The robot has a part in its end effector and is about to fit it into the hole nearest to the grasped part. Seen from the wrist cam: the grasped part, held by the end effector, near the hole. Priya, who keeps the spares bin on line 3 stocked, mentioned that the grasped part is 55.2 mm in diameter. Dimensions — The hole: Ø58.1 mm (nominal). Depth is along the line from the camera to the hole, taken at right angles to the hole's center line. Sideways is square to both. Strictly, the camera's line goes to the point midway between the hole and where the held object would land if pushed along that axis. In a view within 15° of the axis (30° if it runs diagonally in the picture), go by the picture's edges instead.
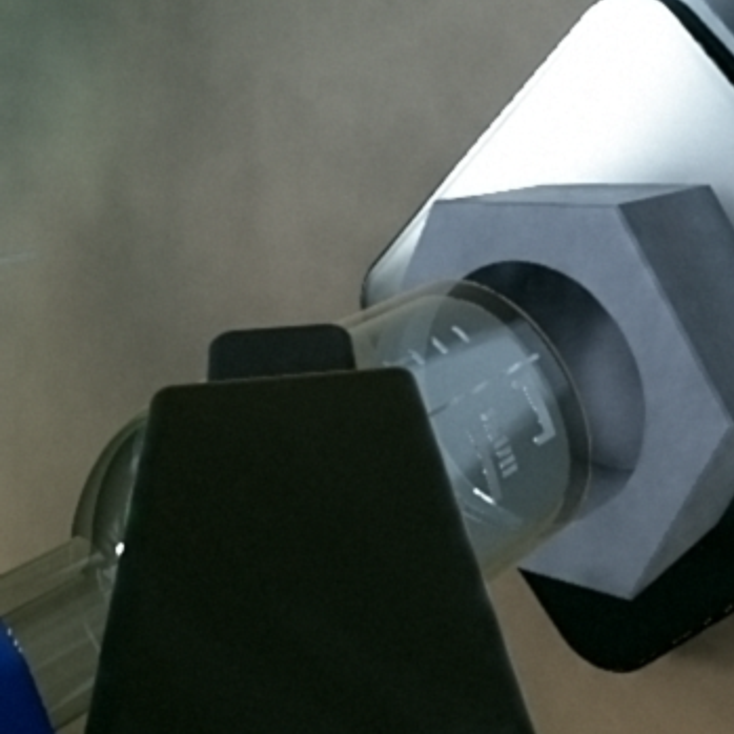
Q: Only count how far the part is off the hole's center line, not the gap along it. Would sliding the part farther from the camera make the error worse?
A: No

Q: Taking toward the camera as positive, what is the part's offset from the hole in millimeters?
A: 4.8 mm

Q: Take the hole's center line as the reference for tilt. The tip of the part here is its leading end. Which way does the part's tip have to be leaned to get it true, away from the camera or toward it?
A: Away

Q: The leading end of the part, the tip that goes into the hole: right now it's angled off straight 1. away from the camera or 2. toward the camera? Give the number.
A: 2

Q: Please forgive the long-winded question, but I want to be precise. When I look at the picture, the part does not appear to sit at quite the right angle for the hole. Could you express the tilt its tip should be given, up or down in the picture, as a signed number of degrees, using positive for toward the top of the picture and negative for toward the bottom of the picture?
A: -4°

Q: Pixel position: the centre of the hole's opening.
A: (526, 392)

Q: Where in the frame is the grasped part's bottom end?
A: (495, 403)

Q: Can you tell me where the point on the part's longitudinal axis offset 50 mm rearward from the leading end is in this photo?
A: (279, 528)

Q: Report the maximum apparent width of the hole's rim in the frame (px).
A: 271 px

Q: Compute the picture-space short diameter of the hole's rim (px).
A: 209 px

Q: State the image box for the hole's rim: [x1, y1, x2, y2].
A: [425, 260, 645, 523]

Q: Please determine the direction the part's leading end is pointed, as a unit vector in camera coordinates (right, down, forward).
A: [0.68, -0.29, 0.67]

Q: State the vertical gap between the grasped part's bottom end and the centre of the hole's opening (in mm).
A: 16.3 mm

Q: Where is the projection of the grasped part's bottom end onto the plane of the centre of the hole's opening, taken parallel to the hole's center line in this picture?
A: (541, 382)
